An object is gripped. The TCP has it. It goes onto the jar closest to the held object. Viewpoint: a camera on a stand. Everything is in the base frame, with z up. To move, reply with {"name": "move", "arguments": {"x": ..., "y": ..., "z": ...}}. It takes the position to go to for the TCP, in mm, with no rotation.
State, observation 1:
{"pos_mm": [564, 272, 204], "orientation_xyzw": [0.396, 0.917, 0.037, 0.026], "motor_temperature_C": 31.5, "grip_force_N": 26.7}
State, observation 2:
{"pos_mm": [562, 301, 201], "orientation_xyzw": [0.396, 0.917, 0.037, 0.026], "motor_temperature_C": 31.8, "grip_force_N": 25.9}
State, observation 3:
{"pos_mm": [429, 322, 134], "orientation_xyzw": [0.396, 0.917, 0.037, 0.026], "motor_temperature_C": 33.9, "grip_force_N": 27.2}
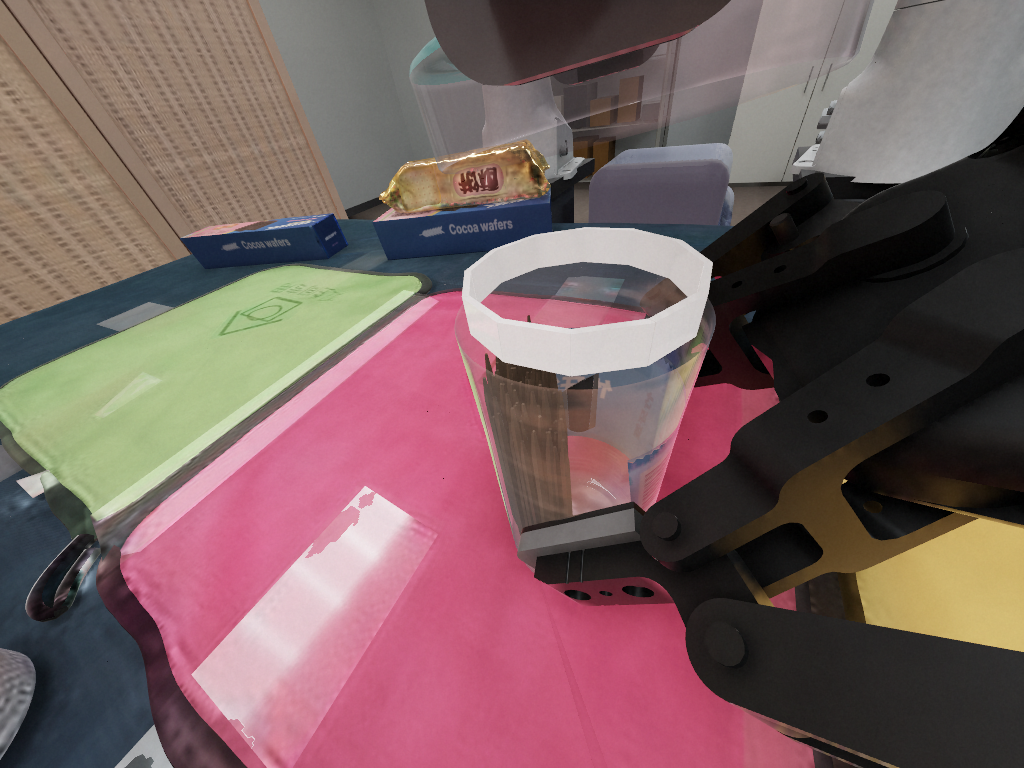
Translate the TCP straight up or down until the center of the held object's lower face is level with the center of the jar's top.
{"name": "move", "arguments": {"x": 429, "y": 322, "z": 111}}

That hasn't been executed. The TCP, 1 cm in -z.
{"name": "move", "arguments": {"x": 429, "y": 322, "z": 124}}
